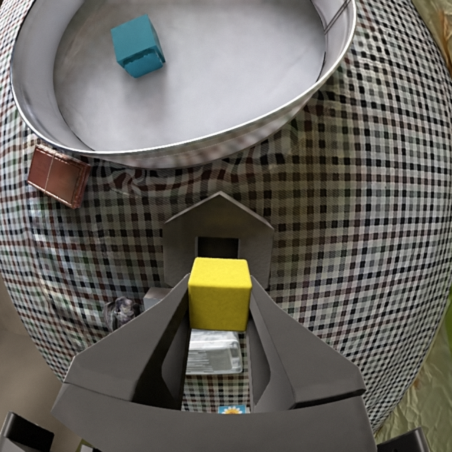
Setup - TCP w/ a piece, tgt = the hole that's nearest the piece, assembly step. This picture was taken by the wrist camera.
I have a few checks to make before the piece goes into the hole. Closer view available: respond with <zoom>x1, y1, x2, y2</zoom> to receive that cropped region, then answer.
<zoom>150, 220, 270, 340</zoom>
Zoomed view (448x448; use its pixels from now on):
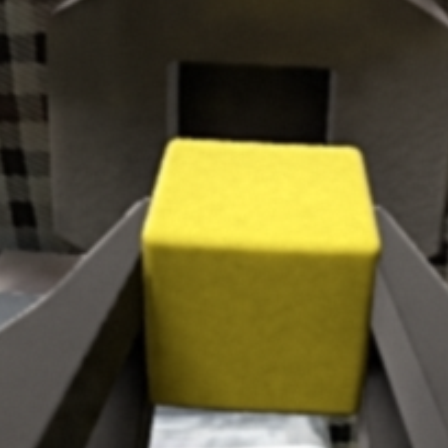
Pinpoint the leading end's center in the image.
(261, 224)
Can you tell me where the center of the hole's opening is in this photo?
(249, 143)
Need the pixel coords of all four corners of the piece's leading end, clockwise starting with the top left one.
(168, 135), (362, 144), (346, 302), (170, 293)
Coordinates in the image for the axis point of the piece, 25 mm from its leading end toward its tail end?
(255, 326)
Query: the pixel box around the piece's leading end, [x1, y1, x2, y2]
[168, 135, 362, 302]
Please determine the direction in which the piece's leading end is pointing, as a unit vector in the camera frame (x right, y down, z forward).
[0.01, -0.28, 0.96]
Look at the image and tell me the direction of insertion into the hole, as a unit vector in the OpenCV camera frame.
[0.00, -0.22, 0.98]
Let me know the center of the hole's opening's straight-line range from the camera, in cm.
15.3 cm
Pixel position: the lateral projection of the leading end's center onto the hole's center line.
(240, 222)
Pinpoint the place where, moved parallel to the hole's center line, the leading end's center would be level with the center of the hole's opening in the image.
(266, 145)
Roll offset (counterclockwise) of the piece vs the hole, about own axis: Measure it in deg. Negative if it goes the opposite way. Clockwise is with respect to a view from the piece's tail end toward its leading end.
0
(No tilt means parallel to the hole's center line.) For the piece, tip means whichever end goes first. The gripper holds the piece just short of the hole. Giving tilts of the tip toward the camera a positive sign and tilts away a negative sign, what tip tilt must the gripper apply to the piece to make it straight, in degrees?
-4°
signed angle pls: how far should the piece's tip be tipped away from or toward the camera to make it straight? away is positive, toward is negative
+4°
